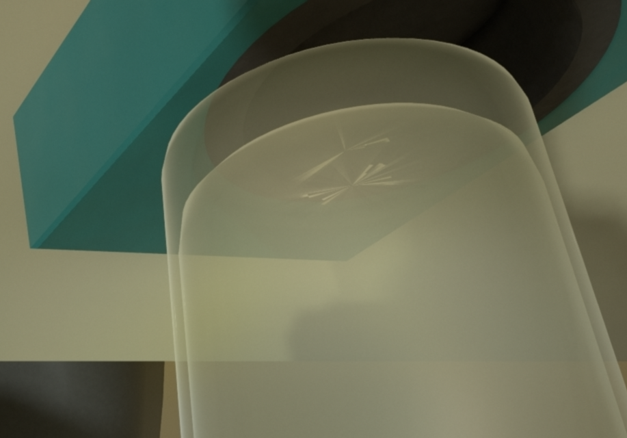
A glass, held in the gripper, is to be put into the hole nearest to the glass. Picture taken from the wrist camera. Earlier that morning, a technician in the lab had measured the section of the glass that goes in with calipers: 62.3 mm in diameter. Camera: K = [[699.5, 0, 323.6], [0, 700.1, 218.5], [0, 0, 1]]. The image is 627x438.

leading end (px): (343, 144)
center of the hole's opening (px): (412, 100)
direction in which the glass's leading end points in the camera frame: [-0.16, -0.90, 0.41]
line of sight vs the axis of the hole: 61°
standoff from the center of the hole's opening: 6.5 mm
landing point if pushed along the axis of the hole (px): (333, 113)
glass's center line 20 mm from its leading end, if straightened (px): (379, 248)
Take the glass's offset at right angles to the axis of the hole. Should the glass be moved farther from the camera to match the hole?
Yes
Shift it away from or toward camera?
Away
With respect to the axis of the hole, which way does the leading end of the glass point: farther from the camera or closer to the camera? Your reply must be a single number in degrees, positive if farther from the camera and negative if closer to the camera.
3
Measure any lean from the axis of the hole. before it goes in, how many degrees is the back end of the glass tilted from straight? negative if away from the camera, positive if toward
+3°
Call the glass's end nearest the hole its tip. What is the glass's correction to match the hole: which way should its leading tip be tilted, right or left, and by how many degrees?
Left, 6 degrees
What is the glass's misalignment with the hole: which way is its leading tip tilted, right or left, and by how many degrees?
Right, 6 degrees
